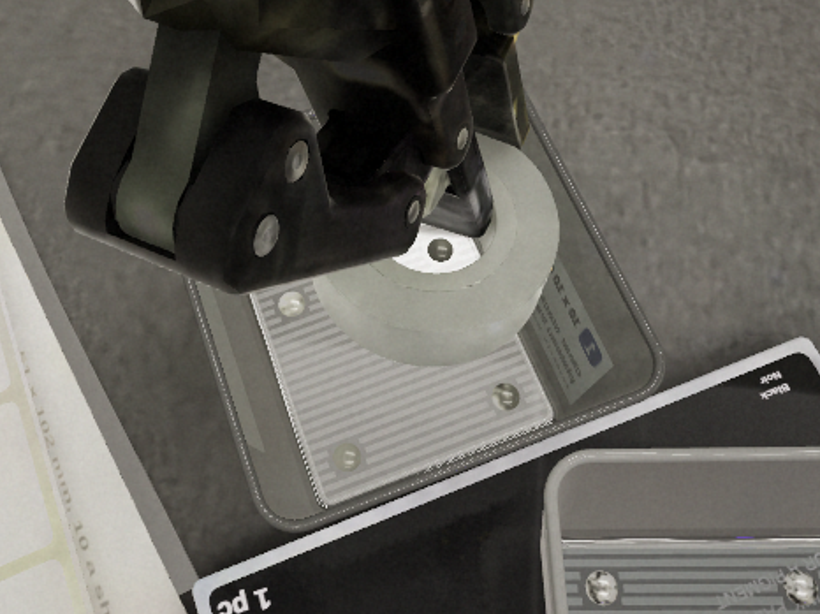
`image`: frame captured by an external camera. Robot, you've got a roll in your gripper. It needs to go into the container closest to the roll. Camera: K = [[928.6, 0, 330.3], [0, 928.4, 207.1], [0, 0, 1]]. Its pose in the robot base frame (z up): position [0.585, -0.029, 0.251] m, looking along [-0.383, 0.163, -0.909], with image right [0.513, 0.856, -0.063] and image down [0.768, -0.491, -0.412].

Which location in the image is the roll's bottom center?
(426, 257)

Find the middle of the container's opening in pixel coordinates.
(396, 265)

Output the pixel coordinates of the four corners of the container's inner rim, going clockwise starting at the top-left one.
(156, 167), (496, 49), (670, 378), (271, 532)

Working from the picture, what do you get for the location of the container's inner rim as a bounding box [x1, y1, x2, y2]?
[156, 49, 670, 532]

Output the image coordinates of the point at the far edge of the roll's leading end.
(428, 161)

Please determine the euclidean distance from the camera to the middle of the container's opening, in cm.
22.6 cm

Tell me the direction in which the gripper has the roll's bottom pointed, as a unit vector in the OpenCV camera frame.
[0.01, 0.52, 0.86]

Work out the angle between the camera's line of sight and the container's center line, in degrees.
21

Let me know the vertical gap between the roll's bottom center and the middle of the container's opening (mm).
9.3

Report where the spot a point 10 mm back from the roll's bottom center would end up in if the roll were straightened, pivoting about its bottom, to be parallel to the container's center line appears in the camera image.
(427, 241)

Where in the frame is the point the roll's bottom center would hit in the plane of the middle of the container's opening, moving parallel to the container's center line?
(425, 271)

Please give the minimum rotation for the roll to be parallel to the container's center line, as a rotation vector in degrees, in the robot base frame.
[6, 4, 0]

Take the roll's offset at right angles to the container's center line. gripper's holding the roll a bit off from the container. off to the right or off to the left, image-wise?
to the right

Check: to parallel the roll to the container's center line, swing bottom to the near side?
No

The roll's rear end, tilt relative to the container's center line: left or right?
Right

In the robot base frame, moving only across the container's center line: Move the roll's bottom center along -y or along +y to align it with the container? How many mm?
5.1 mm -y

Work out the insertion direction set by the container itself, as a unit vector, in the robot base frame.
[0.00, 0.00, -1.00]

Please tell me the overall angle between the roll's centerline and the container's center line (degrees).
7
